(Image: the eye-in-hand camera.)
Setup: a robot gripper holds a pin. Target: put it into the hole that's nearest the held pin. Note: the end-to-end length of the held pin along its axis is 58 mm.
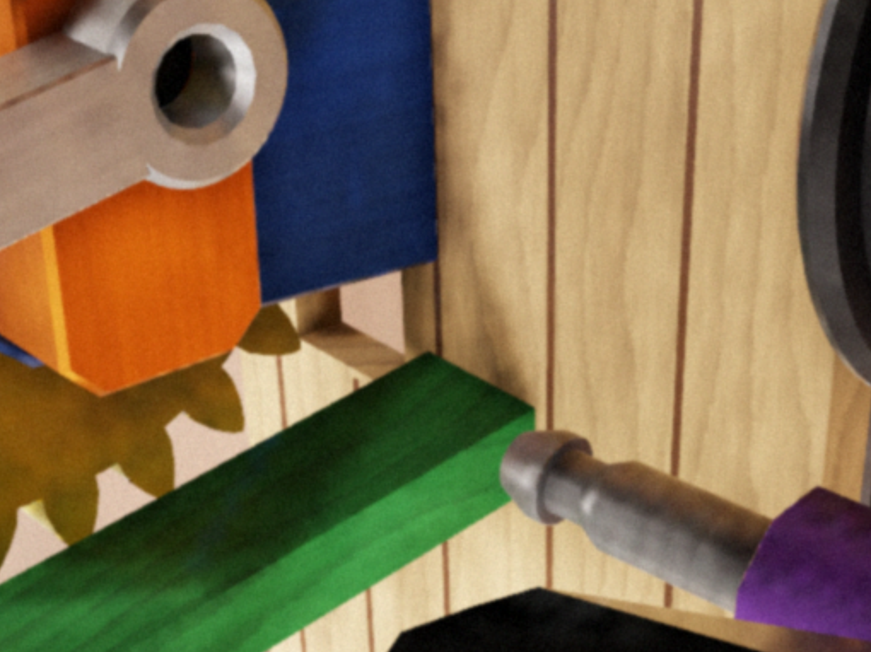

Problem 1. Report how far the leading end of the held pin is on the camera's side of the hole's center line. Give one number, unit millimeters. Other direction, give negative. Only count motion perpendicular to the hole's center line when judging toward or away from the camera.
-10

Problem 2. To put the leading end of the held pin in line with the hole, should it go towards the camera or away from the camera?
towards

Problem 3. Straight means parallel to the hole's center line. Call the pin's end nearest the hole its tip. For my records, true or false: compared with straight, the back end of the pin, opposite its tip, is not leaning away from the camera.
False

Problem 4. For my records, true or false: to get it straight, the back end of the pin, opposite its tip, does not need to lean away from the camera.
True

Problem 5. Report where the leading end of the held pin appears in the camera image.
[519, 460]

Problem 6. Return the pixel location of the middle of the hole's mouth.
[203, 85]

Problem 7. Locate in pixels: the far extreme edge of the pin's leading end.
[539, 468]

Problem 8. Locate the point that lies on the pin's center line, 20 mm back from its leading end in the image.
[786, 581]

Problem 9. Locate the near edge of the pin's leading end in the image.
[498, 452]

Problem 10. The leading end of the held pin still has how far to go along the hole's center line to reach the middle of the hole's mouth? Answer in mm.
31 mm

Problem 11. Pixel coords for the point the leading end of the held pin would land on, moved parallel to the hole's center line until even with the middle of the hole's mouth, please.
[230, 305]
